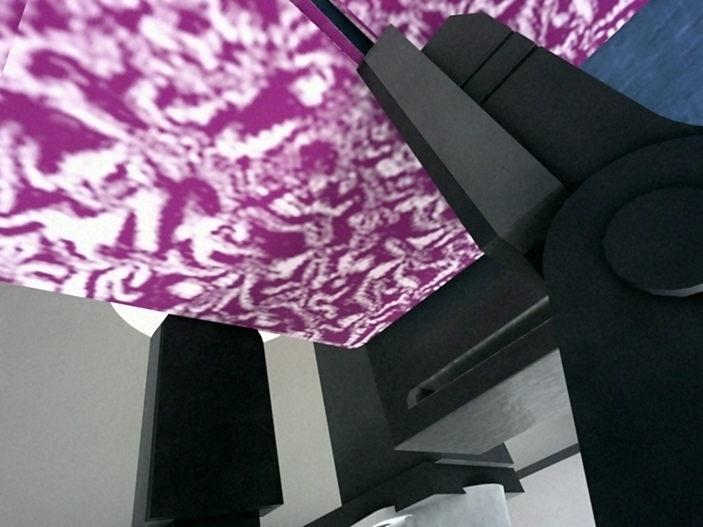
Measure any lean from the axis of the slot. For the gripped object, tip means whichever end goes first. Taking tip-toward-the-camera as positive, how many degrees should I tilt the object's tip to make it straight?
6 degrees
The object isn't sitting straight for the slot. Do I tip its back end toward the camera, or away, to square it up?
Away
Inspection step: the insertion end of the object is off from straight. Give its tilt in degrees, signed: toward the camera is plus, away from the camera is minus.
-6°
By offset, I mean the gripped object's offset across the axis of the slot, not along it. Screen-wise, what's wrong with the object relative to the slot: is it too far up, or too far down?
It's too far up on the screen.
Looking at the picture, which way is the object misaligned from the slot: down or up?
Up
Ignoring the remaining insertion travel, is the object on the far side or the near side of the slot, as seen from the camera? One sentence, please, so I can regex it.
It is on the far side.
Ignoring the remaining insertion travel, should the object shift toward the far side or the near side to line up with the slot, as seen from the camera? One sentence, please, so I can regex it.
It should shift toward the near side.
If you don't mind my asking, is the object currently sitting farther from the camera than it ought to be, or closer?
farther
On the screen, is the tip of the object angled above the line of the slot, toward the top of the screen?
Yes
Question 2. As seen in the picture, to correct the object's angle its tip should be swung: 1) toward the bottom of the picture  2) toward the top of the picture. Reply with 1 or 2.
1
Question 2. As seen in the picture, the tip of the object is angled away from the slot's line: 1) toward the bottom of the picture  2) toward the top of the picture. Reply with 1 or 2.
2
